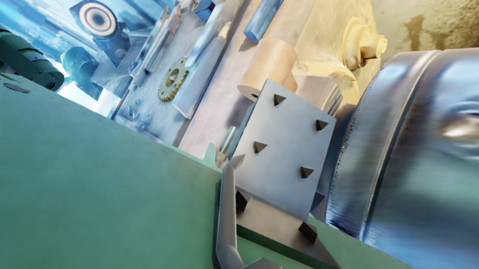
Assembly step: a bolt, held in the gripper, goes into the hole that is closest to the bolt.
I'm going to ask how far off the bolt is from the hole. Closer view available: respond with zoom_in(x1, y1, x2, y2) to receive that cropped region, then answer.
zoom_in(210, 80, 320, 190)
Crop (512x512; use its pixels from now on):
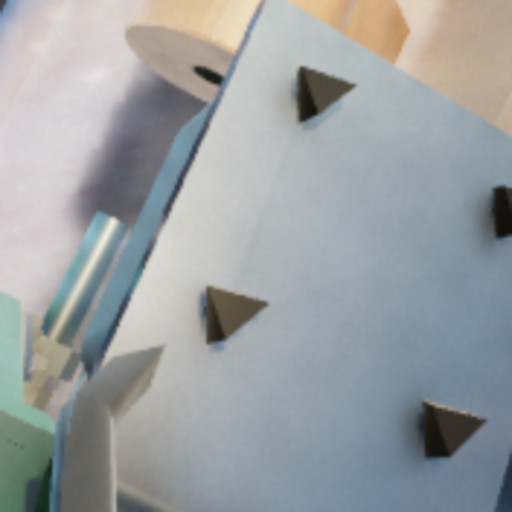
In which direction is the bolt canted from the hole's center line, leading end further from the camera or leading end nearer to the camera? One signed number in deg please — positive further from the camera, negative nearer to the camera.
0
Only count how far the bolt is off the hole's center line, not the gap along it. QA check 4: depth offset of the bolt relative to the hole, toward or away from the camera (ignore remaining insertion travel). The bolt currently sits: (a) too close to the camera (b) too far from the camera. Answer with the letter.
b
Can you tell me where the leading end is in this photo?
[112, 219]
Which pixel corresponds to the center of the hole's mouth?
[211, 76]
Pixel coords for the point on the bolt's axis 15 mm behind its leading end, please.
[72, 301]
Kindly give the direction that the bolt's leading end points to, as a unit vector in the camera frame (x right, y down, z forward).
[0.44, -0.90, 0.09]
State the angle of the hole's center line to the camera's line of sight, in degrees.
74
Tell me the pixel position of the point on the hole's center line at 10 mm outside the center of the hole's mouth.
[184, 130]
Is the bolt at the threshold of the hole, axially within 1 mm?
No
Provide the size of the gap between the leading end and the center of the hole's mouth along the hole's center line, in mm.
28
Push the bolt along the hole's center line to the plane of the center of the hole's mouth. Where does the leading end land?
[185, 73]
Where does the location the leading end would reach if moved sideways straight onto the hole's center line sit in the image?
[136, 227]
